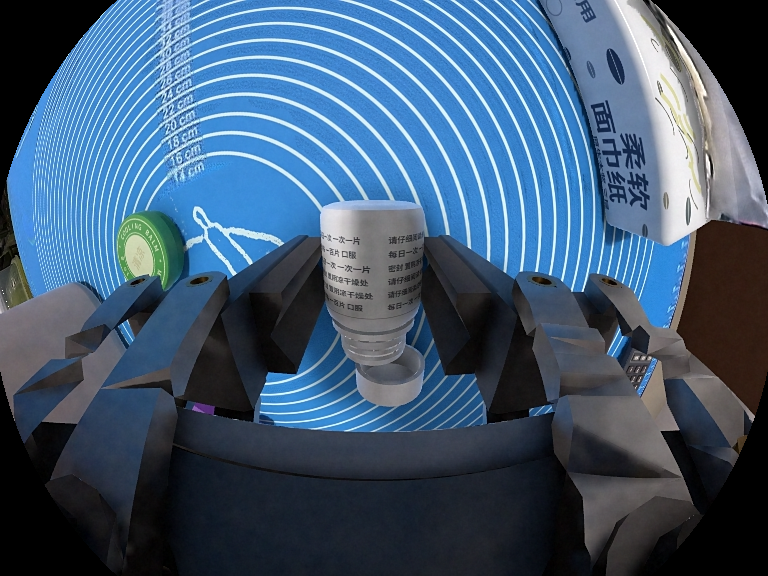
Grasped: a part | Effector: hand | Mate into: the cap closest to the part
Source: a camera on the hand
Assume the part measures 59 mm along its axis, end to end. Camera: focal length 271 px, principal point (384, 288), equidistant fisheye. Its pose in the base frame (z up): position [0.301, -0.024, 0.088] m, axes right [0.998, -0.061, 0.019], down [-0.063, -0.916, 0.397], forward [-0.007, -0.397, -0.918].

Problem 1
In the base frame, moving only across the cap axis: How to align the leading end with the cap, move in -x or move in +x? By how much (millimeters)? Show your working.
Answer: Move right ≈ 7.2 mm, along [1.00, -0.07, 0.02]
Move away from the camera ≈ 4.0 mm, along [0.02, 0.00, -1.00]
x: 7.2 × 1.0 + 4.0 × 0.02 = 7.3 mm
Answer: +x, 7.3 mm
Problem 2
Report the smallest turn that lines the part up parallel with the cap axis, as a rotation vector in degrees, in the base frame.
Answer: [1, 0, 0]
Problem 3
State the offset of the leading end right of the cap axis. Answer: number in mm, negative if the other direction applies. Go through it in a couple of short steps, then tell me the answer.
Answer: Leading end at (373, 347), cap at (390, 360)
Gap along the axis ≈ 10.1 mm
Pushed straight in, it lands at (374, 366)
Its miss has a component of 16.1 px left
Scale that way ≈ 2.24 px/mm
Offset = 16.1 / 2.24 = 7.2 mm
Answer: -7.2
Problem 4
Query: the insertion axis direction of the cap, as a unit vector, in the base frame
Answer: [-0.07, -1.00, 0.00]
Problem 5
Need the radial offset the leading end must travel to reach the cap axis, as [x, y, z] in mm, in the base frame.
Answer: [7.2, -0.5, -3.9]
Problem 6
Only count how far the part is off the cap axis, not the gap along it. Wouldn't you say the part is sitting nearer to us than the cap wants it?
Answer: Yes
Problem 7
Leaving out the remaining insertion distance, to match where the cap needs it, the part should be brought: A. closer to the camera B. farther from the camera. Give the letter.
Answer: B
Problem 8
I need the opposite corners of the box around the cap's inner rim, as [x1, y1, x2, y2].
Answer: [359, 343, 420, 380]
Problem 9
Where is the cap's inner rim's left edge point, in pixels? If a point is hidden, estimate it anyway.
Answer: (359, 360)
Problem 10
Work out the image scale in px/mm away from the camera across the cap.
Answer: 1.4
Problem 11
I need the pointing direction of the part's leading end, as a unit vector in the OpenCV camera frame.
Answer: [-0.01, 0.93, 0.38]
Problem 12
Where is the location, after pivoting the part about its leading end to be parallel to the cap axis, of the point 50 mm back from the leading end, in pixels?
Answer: (372, 227)
